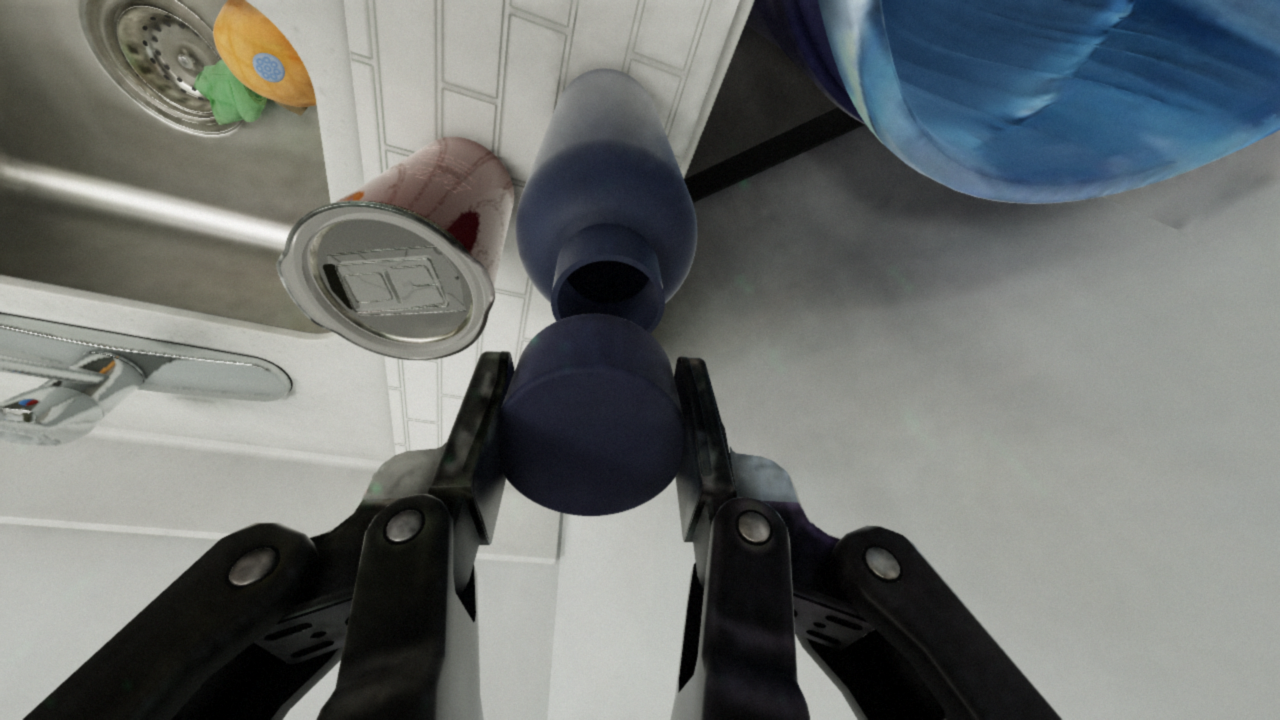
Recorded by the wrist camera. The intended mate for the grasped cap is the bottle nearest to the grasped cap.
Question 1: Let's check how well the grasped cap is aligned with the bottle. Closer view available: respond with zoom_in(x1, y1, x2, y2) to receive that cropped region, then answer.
zoom_in(390, 150, 810, 570)
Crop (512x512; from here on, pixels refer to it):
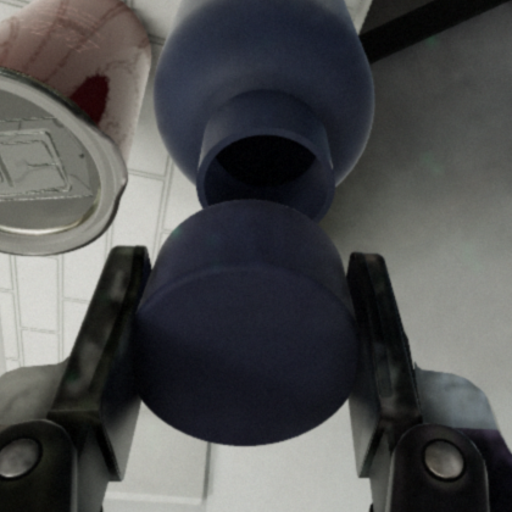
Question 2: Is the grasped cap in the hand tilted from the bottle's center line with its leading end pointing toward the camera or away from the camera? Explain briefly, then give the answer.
Leading end at x=250, y=284
20 mm back along its center line: x=247, y=341
If it were straight, that would be at x=249, y=357
The difference has a component of 14.4 px toward the camera
At about 3.21 px/mm, that's 14.4 / 3.21 = 4.5 mm
Its rear end leans asin(4.5 / 20) = 13° that way, so its leading end points away from the camera
So: Away
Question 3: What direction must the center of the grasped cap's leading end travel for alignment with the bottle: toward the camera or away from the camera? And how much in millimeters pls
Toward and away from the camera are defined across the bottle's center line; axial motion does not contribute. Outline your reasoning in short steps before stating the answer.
Leading end at x=250, y=284, bottle at x=266, y=190
Gap along the axis ≈ 30.4 mm
Pushed straight on, it lands at x=252, y=204
Its miss has a component of 14.4 px away from the camera
Scale that way ≈ 3.08 px/mm
Offset = 14.4 / 3.08 = 4.7 mm
So: 4.7 mm toward
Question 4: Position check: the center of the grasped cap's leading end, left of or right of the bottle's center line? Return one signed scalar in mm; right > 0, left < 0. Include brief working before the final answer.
Leading end at x=250, y=284, bottle at x=266, y=190
Gap along the axis ≈ 30.4 mm
Pushed straight on, it lands at x=252, y=204
Its miss has a component of 13.7 px left
Scale that way ≈ 3.78 px/mm
Offset = 13.7 / 3.78 = 3.6 mm
So: -3.6
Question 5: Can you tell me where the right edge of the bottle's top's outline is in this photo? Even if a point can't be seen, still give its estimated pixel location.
x=335, y=191
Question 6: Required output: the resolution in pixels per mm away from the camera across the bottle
3.1
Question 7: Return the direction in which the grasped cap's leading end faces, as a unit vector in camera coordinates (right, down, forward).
[-0.06, -0.49, 0.87]
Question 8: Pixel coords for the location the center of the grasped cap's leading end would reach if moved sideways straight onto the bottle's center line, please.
x=267, y=269
